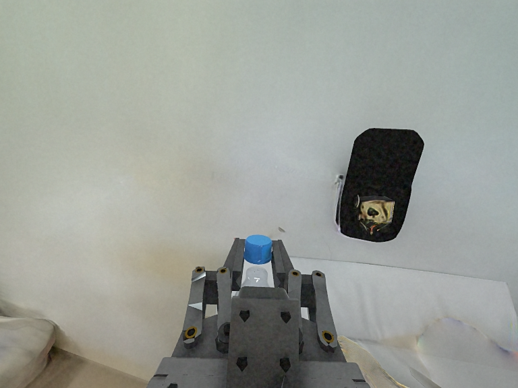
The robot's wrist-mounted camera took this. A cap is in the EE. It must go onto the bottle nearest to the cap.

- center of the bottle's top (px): (256, 273)
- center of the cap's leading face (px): (257, 256)
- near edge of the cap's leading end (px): (257, 264)
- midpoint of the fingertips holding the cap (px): (258, 247)
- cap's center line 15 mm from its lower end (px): (258, 244)
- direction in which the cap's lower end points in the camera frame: [-0.06, 0.99, 0.15]
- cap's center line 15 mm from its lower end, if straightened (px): (258, 245)
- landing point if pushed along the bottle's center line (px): (256, 271)
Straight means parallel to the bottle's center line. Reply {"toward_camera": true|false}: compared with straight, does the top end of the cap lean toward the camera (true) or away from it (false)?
{"toward_camera": false}
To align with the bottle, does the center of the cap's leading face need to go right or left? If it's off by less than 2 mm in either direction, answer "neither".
neither
